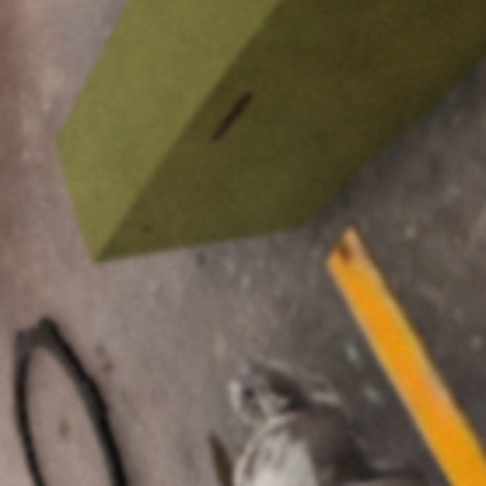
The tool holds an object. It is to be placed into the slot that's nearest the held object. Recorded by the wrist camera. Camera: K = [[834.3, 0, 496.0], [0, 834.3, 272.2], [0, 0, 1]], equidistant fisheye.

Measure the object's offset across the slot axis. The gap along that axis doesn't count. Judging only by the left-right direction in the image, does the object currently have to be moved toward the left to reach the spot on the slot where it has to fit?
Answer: Yes
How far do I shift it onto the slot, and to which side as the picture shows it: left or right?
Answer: 7.6 mm to the left
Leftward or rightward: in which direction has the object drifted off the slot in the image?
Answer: Rightward
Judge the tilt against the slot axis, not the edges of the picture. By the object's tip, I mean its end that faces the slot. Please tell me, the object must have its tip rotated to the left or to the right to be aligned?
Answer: To the right.
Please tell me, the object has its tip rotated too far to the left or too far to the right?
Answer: Too far to the left.
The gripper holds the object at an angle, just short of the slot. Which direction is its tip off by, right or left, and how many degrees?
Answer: Left, 5 degrees
